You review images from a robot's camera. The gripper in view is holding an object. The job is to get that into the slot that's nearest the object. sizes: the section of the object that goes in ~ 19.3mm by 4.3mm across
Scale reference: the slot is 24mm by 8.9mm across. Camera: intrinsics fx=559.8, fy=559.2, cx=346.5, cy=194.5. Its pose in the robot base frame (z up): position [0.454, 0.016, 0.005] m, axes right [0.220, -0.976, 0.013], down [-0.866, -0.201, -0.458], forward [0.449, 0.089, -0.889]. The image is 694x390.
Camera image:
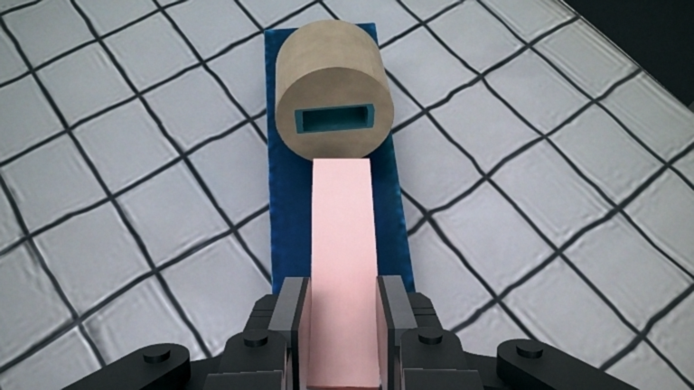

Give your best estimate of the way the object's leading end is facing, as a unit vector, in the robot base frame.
[0.97, 0.23, -0.06]
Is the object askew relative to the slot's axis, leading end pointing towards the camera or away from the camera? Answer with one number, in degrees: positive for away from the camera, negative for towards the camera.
-16
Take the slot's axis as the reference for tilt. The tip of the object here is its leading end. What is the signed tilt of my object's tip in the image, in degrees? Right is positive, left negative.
5°
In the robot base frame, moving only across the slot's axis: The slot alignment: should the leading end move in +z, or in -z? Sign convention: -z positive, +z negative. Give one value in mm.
-2.1
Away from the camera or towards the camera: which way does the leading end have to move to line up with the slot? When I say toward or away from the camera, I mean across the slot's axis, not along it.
Towards
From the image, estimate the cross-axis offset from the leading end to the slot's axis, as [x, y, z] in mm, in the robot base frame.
[0.5, 0.9, 2.1]
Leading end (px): (341, 161)
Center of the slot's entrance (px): (335, 118)
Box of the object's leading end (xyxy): [313, 157, 369, 164]
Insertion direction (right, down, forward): [-0.08, -0.68, 0.73]
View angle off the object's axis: 56°
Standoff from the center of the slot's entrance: 21.3 mm
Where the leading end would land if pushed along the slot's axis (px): (337, 123)
